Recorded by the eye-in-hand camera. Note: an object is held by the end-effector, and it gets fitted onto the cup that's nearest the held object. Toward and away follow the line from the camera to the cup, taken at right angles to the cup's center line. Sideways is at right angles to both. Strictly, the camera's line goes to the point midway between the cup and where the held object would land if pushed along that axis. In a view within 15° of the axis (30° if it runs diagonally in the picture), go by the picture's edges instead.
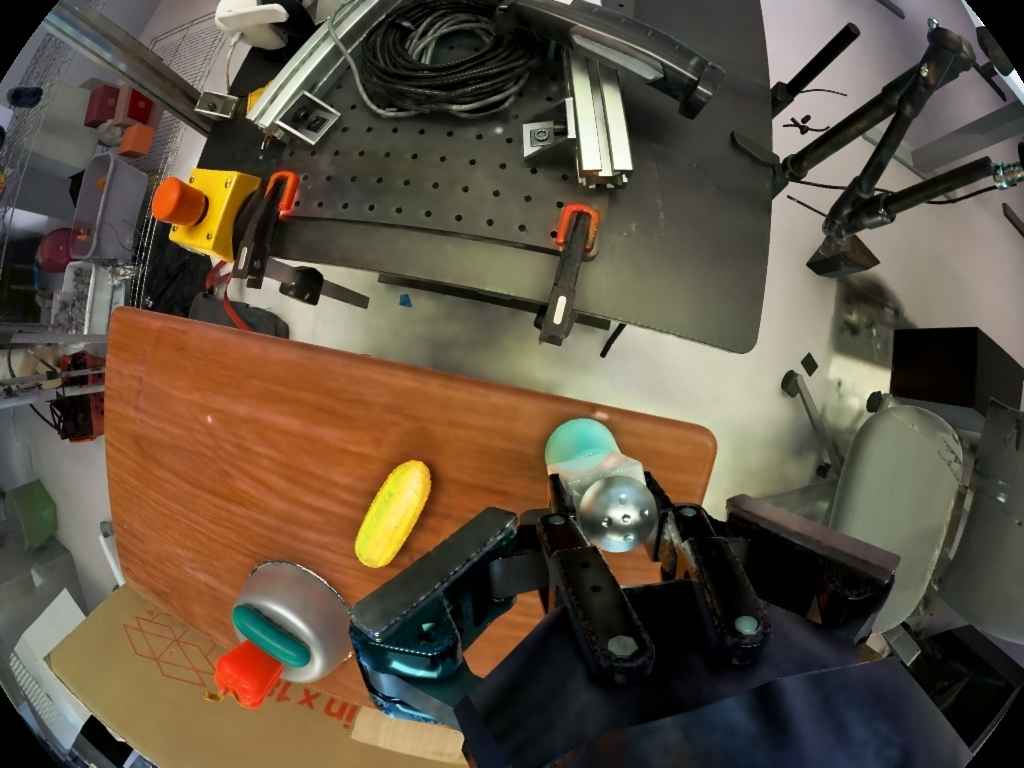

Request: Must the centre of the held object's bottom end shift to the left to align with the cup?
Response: No

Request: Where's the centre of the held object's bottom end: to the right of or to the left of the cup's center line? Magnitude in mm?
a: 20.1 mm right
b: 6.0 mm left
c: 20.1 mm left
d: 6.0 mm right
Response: b

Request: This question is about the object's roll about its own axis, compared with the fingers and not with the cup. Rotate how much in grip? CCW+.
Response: -11°

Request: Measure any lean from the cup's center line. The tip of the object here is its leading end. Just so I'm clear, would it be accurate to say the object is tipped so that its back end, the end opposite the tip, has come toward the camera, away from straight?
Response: Yes

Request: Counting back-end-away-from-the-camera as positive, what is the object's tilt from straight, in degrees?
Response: -12 degrees

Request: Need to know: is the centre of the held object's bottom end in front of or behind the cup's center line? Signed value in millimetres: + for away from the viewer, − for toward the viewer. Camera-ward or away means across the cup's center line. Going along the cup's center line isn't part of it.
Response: -4.5
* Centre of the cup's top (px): x=597, y=484
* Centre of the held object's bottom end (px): x=587, y=491
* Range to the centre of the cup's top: 22.1 cm
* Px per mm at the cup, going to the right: 1.9
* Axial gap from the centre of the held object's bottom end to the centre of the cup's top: 15.6 mm
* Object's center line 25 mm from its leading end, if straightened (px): x=596, y=510
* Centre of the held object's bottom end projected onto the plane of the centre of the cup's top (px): x=583, y=482
